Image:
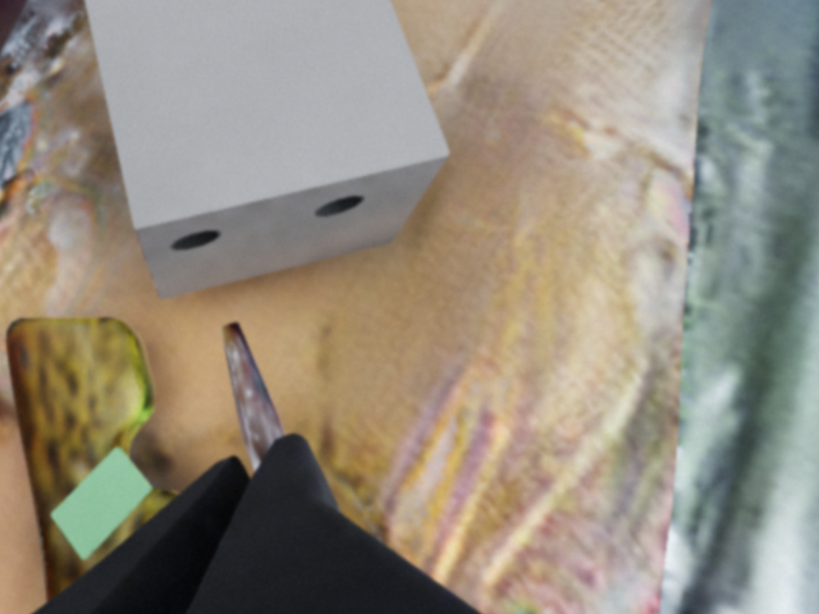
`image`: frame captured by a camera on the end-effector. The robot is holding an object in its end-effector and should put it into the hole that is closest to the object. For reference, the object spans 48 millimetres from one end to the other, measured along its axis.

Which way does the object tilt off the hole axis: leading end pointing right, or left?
left
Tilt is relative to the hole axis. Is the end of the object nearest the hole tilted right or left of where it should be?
left
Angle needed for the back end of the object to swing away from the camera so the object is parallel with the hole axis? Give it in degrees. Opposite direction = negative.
7.5
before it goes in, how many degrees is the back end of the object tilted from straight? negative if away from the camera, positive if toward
+7.5°
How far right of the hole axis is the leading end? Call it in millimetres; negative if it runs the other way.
2
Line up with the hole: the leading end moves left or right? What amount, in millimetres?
left, 2 mm
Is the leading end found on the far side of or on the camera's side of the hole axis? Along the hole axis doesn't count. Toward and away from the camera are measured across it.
camera's side
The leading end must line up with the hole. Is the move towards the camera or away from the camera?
away
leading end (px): (229, 324)
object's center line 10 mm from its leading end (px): (250, 393)
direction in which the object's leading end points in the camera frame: [-0.29, -0.83, 0.47]
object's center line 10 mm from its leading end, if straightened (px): (247, 395)
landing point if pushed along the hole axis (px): (206, 233)
